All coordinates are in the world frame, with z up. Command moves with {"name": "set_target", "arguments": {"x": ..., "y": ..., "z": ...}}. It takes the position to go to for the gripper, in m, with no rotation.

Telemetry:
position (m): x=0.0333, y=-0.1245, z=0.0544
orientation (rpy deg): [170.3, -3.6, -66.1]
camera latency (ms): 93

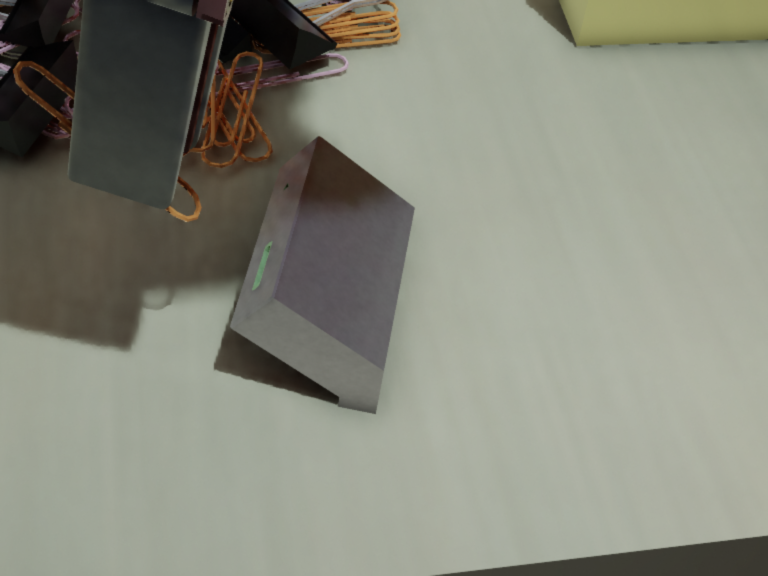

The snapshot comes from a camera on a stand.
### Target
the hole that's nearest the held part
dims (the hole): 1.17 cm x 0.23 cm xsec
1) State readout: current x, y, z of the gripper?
x=0.0333, y=-0.1245, z=0.0544
